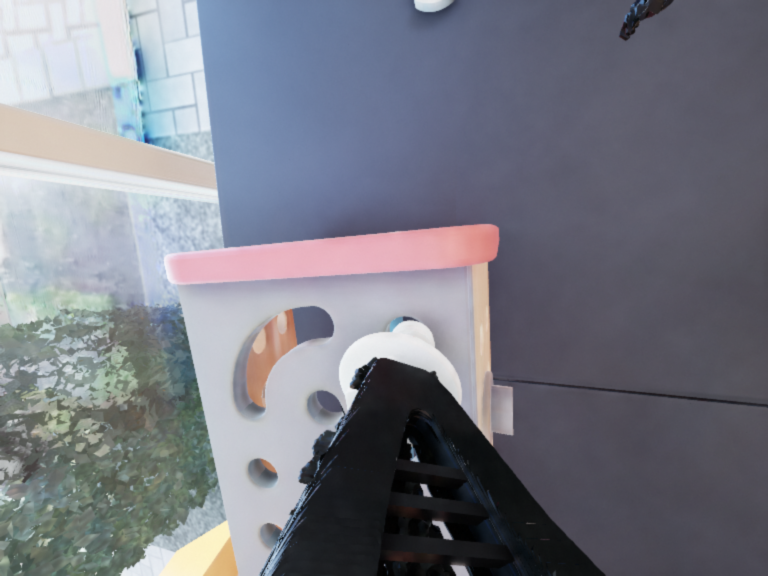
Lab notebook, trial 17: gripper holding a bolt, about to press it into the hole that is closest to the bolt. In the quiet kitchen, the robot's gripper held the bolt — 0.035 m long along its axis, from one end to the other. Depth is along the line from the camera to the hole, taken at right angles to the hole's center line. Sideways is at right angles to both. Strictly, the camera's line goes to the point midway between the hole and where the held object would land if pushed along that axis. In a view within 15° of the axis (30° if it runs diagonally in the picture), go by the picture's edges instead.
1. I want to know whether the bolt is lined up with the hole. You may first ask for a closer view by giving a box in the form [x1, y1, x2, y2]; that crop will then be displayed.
[370, 260, 500, 390]
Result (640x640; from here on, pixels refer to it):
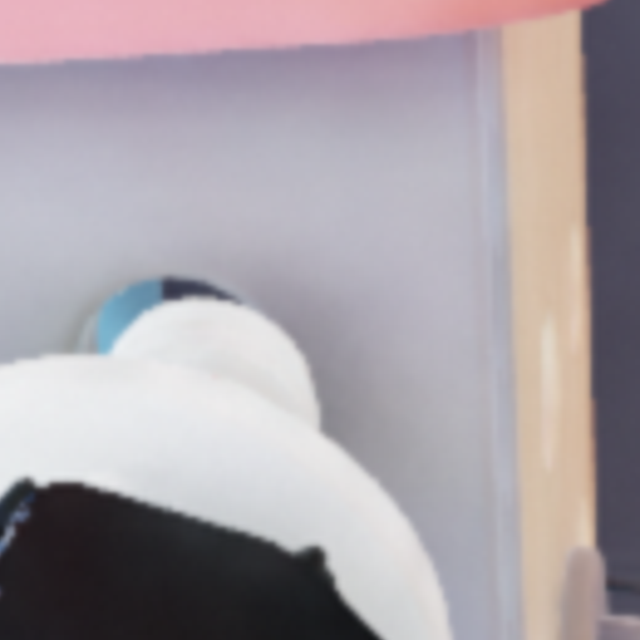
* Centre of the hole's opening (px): (175, 382)
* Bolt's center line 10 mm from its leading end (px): (186, 458)
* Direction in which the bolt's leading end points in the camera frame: [0.28, -0.41, 0.87]
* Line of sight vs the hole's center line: 23°
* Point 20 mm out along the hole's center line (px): (120, 498)
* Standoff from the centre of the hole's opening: 3 mm
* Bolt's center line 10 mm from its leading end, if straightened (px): (195, 426)
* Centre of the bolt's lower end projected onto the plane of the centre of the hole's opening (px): (222, 358)
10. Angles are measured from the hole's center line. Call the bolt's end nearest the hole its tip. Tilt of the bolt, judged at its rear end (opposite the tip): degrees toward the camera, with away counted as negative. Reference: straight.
-14°
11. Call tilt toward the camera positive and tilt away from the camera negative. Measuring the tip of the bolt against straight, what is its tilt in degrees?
+14°
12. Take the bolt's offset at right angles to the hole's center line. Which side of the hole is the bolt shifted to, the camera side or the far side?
The camera side, 3 mm.
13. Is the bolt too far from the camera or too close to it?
Too close to the camera, by 3 mm.
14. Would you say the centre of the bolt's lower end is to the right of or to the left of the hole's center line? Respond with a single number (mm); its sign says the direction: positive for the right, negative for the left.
2
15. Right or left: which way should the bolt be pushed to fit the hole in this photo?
It should be pushed to the left.
